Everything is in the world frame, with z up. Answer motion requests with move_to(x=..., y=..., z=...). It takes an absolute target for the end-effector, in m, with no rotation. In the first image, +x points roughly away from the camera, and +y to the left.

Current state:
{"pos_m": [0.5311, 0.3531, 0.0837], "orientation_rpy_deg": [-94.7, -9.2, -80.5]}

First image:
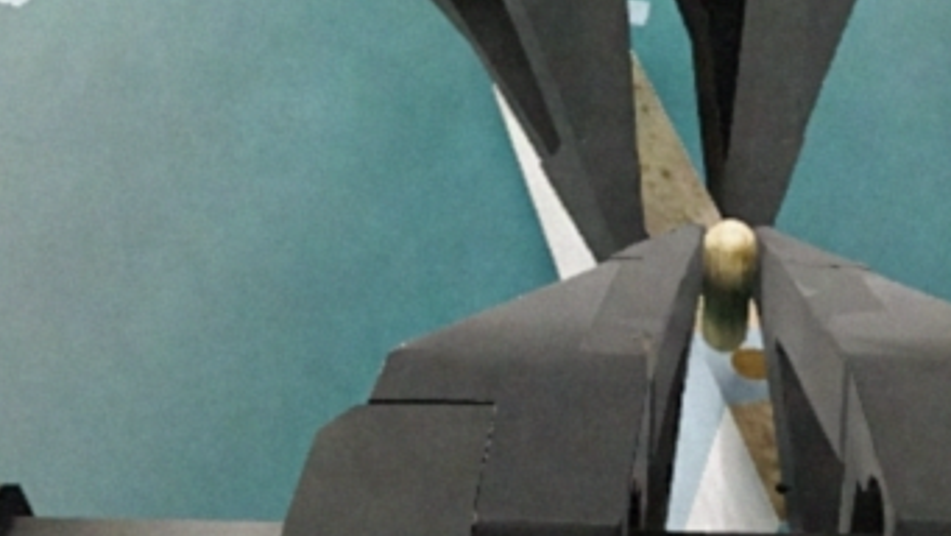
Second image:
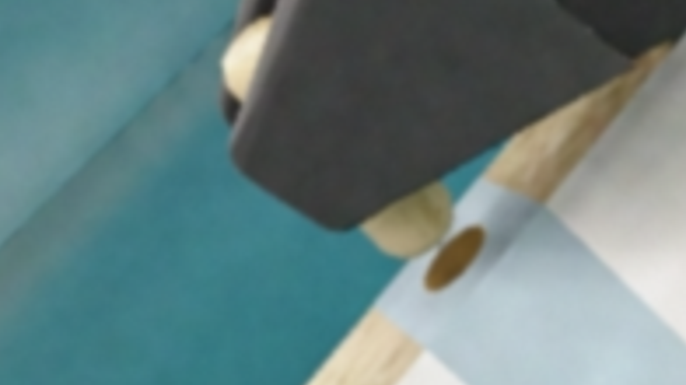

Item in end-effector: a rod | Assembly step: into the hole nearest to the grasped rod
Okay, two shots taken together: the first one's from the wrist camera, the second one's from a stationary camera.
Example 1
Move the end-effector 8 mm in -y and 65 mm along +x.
move_to(x=0.5961, y=0.3451, z=0.0837)
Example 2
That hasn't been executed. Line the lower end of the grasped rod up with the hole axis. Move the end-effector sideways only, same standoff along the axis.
move_to(x=0.5340, y=0.3470, z=0.0837)
